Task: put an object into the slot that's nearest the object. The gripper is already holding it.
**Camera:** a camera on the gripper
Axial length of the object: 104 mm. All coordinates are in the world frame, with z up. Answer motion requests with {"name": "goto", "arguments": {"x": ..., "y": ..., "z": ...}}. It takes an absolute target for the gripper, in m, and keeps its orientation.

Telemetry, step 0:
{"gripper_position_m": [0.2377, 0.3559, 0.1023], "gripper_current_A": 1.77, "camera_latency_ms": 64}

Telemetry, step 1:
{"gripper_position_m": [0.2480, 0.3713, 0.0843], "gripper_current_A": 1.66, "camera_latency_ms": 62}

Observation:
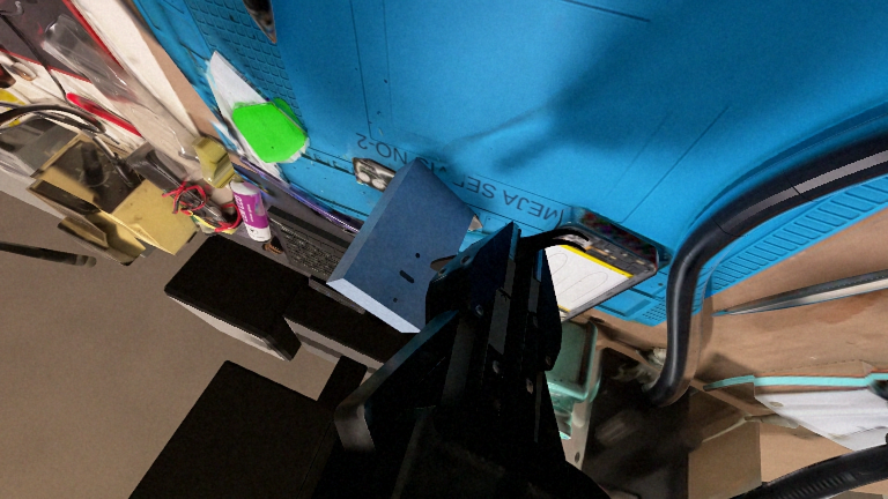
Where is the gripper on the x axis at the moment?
0.2480
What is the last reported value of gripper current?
1.66 A
